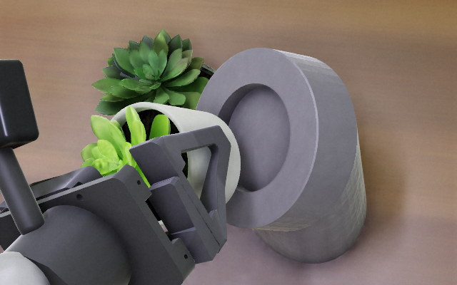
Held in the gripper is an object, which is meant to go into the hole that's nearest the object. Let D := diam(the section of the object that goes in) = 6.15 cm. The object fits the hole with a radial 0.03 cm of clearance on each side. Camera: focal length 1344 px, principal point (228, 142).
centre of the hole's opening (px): (250, 137)
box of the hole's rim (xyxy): [213, 83, 290, 192]
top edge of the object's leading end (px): (205, 112)
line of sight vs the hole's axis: 46 deg
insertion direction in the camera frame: [0.72, 0.09, 0.69]
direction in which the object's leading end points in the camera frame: [0.62, -0.02, 0.78]
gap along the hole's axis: 8 mm
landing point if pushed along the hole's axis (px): (211, 163)
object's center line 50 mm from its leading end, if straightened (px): (135, 155)
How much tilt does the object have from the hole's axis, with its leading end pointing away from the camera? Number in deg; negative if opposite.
8
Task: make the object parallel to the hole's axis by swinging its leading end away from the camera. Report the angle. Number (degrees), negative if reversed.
-8
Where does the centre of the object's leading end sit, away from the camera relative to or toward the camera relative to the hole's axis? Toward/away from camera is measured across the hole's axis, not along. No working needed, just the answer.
away
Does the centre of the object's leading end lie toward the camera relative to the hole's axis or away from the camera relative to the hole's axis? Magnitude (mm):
away, 29 mm
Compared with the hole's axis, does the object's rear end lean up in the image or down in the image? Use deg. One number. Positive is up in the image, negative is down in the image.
-6
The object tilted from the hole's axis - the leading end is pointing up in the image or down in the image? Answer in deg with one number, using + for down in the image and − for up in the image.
-6
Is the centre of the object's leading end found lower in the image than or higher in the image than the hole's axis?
lower
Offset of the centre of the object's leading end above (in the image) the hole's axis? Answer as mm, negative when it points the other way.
-18
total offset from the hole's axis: 34 mm
